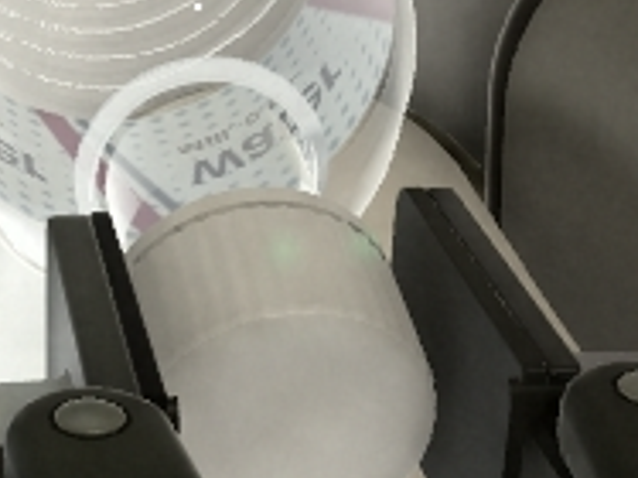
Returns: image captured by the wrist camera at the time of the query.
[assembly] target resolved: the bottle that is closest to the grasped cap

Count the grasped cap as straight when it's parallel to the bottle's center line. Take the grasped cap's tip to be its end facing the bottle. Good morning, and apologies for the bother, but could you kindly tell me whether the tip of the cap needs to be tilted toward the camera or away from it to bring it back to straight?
Away

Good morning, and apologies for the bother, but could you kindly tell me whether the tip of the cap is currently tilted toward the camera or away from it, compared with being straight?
Toward

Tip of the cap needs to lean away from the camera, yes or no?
Yes

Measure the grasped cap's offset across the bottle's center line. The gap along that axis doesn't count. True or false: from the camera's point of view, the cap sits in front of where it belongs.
True

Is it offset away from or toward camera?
Toward
